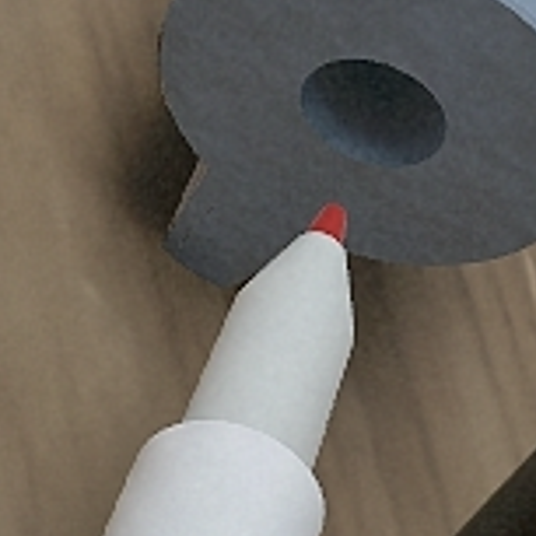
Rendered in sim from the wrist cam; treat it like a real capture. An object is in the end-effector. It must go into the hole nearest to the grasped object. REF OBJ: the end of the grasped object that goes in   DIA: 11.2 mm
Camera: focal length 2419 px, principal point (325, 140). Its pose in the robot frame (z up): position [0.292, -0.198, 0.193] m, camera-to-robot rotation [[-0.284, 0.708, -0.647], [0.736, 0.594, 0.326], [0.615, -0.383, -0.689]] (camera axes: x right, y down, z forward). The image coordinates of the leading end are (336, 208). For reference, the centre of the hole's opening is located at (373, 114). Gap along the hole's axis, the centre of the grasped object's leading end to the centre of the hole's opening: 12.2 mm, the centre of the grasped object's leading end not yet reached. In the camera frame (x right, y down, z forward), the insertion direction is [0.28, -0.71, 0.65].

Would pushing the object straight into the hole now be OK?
No. Tilt the object's tail end 12 degrees to the far side, pivoting on its leading end. Then push it straight in.

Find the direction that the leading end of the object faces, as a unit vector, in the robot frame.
[-0.98, 0.08, -0.18]

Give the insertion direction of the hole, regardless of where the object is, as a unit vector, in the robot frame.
[-1.00, 0.00, 0.00]

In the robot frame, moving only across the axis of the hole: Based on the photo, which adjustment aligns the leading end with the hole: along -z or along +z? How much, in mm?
0 mm

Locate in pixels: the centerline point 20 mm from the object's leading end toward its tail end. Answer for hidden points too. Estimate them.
(284, 346)

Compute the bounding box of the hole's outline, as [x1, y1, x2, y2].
[300, 58, 447, 167]

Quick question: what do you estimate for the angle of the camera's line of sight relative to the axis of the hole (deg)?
49

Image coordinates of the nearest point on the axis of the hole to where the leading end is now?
(337, 206)

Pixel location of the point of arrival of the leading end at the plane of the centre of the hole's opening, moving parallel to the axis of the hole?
(371, 115)
